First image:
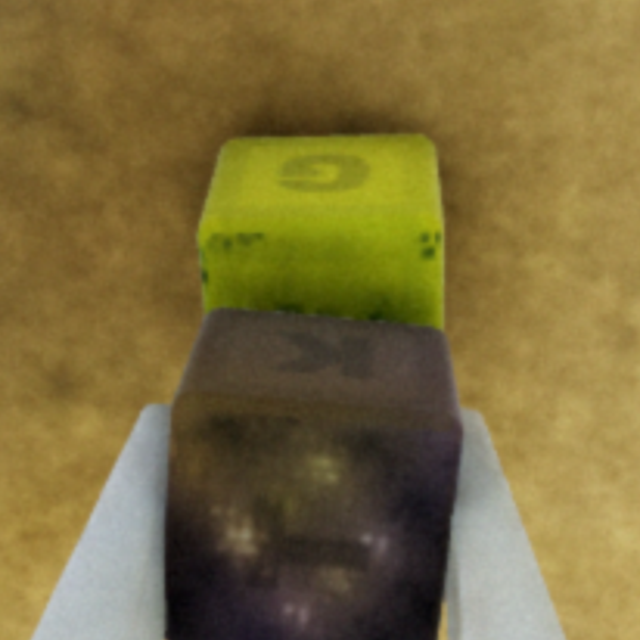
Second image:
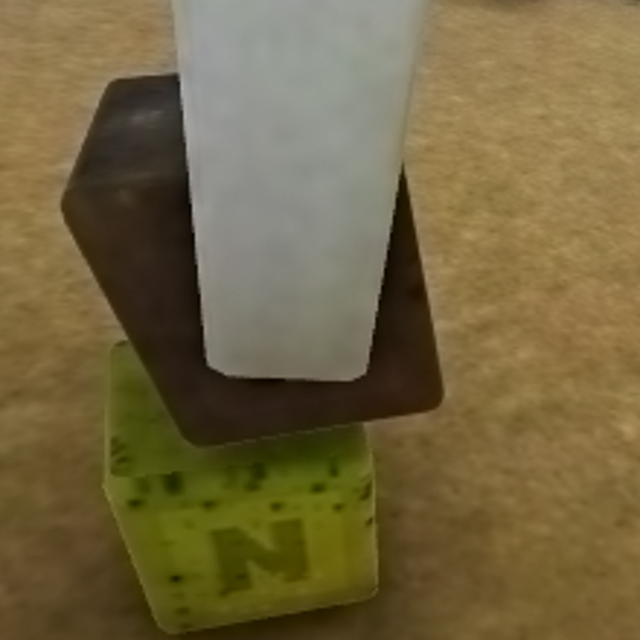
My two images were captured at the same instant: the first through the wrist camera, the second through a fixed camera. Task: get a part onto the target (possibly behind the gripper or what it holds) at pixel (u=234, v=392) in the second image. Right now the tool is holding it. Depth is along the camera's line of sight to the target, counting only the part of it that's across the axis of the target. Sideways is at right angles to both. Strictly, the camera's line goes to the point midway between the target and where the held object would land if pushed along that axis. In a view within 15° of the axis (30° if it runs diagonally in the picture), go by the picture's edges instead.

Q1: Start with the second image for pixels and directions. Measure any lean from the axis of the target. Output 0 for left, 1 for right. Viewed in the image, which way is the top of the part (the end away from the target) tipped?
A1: 0

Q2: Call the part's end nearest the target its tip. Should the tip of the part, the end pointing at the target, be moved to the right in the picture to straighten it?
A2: No

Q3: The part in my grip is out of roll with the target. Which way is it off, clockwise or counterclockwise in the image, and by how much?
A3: Clockwise, by 7°.

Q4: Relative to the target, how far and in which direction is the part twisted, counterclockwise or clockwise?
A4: It's twisted 7° clockwise.

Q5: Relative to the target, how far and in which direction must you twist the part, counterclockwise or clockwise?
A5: Twist it 7° counterclockwise.

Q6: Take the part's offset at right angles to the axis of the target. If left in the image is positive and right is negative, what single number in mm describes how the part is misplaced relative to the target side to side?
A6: -12.9 mm
